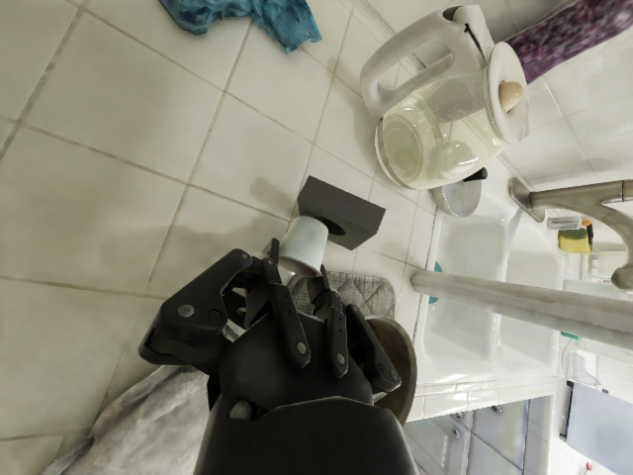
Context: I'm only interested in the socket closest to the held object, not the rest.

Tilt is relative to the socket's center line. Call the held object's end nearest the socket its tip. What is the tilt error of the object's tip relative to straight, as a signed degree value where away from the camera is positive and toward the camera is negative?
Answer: +12°
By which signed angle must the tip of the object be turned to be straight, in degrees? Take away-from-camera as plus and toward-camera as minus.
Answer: -12°
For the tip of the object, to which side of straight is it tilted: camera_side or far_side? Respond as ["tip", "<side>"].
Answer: ["tip", "far_side"]
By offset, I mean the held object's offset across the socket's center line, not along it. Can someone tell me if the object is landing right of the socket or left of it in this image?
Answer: It's landing left of it.
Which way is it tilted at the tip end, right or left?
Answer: left
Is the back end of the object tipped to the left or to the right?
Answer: right
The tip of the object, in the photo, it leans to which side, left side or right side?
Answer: left
